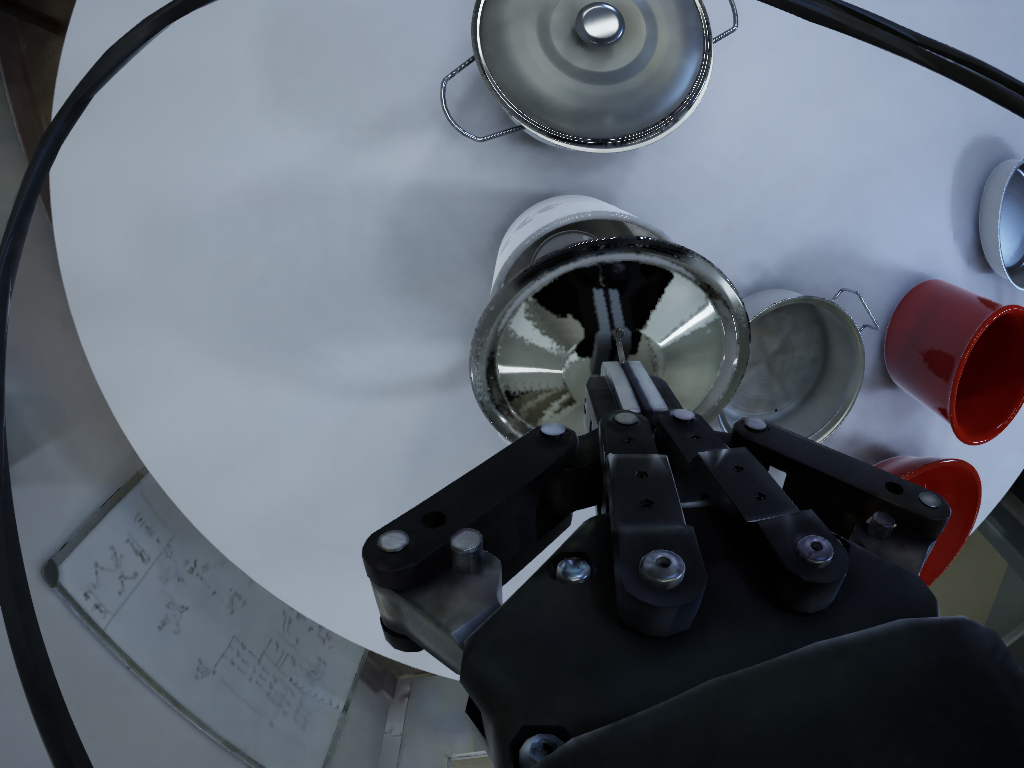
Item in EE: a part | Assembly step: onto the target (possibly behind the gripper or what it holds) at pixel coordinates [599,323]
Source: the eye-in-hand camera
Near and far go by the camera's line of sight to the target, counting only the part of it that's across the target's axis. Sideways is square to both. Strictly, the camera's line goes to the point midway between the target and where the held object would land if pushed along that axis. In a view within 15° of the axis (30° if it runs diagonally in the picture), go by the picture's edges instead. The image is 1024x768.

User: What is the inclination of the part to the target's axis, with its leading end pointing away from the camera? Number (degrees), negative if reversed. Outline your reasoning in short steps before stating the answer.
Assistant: If it were straight, the part would be seen about 25° from end-on
It's seen about 39° from end-on
Its back end leans 39 - 25 = 14° away from the camera, so its leading end points towards the camera
Final answer: -14
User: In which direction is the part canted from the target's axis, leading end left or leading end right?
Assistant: Right
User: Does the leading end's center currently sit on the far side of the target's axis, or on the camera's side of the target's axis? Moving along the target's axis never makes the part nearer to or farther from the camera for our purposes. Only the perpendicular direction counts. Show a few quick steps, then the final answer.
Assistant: Leading end at (613, 365), target at (599, 323)
Gap along the axis ≈ 11.7 mm
Pushed straight on, it lands at (607, 353)
Its miss has a component of 30.3 px away from the camera
Scale that way ≈ 2.56 px/mm
Offset = 30.3 / 2.56 = 11.8 mm
Final answer: Far side
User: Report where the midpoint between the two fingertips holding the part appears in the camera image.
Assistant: (617, 388)
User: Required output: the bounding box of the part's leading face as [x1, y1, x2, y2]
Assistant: [490, 254, 729, 449]
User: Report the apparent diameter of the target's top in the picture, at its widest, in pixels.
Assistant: 220
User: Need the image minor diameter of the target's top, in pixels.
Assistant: 209
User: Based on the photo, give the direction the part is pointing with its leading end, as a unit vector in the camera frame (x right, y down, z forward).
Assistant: [0.00, -0.64, 0.77]
